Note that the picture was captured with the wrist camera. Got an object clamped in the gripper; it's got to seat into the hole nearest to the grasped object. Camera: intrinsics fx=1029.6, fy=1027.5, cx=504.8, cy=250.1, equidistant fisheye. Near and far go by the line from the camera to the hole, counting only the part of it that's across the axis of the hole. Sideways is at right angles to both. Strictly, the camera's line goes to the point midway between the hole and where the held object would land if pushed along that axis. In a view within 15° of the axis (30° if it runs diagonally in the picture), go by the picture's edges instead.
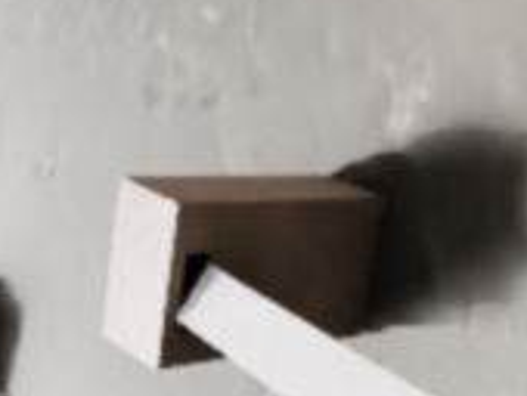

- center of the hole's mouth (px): [193, 294]
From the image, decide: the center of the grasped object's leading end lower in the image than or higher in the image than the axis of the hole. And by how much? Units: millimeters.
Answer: 1 mm higher
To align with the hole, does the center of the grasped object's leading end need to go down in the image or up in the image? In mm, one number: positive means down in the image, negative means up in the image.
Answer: 1
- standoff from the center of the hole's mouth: 1 mm
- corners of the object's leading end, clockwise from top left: [209, 263], [215, 266], [182, 322], [176, 318]
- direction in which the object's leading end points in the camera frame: [-0.68, -0.27, 0.68]
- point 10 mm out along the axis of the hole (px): [220, 309]
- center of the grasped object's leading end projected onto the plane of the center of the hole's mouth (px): [193, 291]
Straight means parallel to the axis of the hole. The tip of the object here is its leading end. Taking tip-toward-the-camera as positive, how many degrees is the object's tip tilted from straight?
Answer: -10 degrees
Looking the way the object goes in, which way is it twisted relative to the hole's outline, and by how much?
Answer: Clockwise, 28°
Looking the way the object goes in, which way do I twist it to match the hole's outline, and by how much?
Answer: Counterclockwise, 28°
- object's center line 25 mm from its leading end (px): [252, 330]
